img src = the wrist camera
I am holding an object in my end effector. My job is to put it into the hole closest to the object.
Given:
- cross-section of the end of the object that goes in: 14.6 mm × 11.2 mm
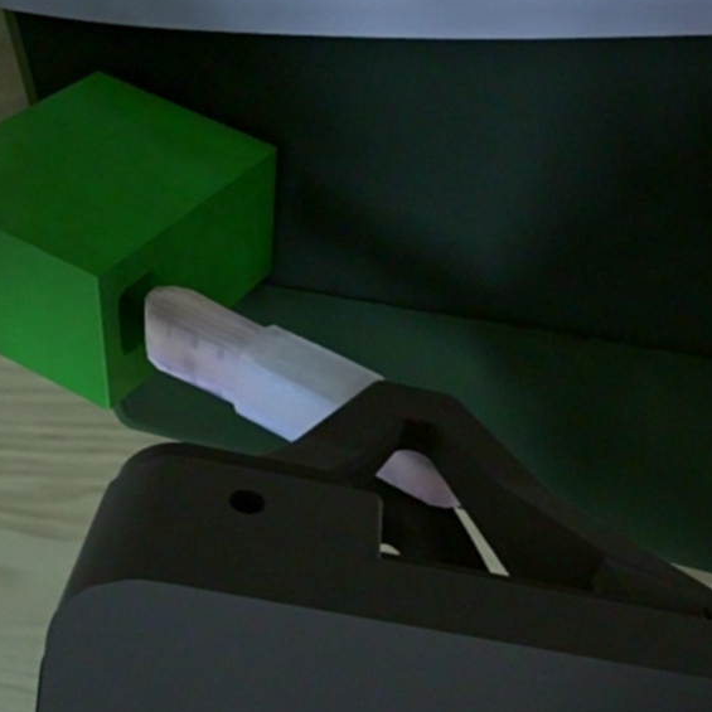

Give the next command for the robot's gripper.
Tilt the object's rear end 2 degrees closer to the camera, pivoting on its leading end. Shift the object 7 mm farther from the camera. Then push it straight in.
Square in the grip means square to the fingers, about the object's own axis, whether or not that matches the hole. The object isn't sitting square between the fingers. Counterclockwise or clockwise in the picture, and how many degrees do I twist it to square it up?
Clockwise, 14°
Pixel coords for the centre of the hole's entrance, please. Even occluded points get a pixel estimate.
(141, 311)
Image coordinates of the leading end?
(152, 318)
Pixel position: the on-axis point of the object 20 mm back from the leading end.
(248, 365)
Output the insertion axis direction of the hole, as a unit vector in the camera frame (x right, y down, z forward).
[-0.88, -0.41, 0.23]
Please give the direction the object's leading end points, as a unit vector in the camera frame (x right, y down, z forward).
[-0.89, -0.42, 0.19]
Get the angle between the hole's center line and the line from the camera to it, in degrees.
60
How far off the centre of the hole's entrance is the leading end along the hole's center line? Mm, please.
7 mm
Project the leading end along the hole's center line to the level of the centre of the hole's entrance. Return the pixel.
(122, 303)
